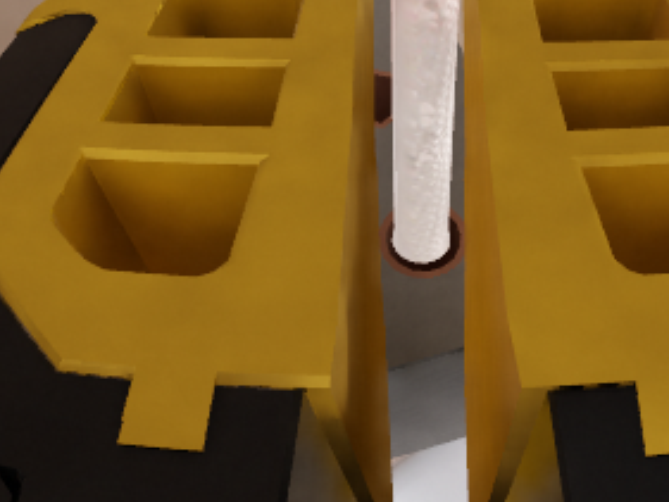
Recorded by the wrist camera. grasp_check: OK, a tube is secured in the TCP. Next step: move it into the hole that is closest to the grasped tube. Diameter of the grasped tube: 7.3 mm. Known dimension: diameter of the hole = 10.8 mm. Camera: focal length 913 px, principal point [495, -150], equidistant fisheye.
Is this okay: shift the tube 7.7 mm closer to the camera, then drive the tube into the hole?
No. That move goes the wrong way. Swing the tube's rear end 10 degrees closer to the camera, pivoting on its leading end. Shift the tube 7.7 mm farther from the camera. Then push it straight in.

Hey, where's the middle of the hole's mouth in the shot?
[423, 238]

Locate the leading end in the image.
[421, 240]

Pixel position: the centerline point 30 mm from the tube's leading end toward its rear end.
[424, 71]

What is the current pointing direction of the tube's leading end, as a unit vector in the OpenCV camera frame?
[-0.06, 0.88, 0.48]

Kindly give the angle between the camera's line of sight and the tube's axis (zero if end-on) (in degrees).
37 degrees

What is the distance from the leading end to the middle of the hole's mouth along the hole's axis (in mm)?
14.6 mm

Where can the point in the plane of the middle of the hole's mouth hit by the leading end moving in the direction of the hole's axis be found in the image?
[422, 285]

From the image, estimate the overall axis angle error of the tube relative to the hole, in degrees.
10 degrees

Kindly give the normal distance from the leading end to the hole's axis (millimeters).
7.7 mm
